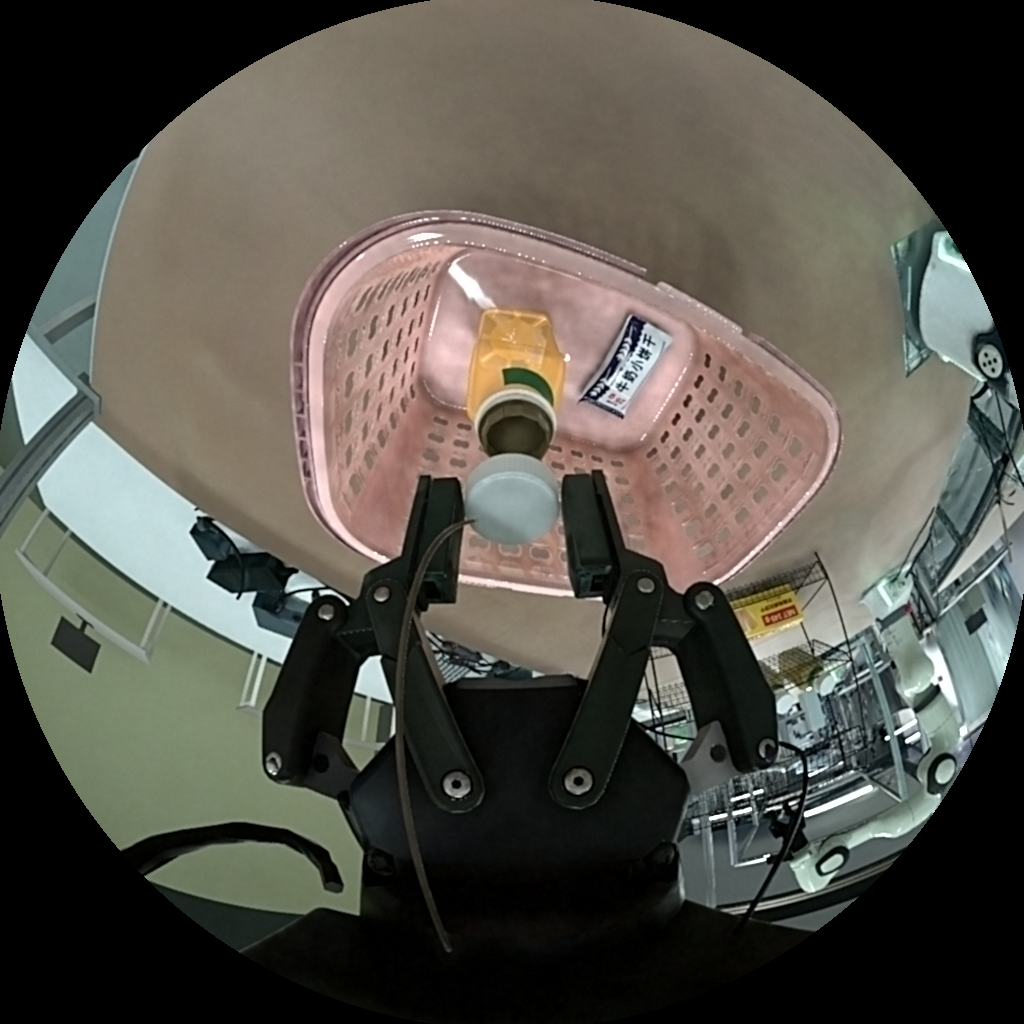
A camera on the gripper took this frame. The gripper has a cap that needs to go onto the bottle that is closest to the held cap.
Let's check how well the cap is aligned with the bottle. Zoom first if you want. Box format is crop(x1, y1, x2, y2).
crop(430, 370, 630, 570)
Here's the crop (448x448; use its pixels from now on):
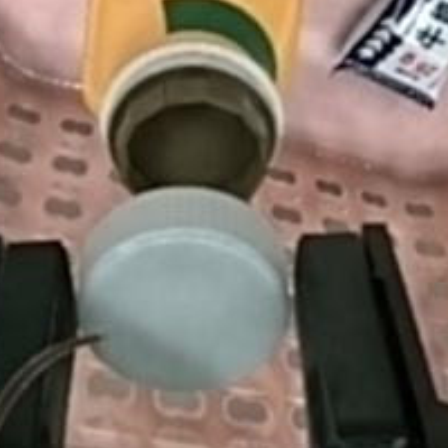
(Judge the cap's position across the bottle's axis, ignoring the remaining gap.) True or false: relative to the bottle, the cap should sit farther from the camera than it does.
False
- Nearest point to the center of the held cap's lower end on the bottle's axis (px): [197, 263]
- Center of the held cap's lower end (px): [183, 275]
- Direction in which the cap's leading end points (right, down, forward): [0.00, -0.66, 0.75]
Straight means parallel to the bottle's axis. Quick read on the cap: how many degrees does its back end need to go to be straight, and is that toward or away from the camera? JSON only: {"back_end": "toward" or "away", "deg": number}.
{"back_end": "away", "deg": 5.2}
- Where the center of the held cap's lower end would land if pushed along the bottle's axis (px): [181, 173]
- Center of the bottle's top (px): [193, 162]
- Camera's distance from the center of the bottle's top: 17.3 cm
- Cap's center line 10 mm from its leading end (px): [183, 310]
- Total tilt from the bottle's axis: 5.2°
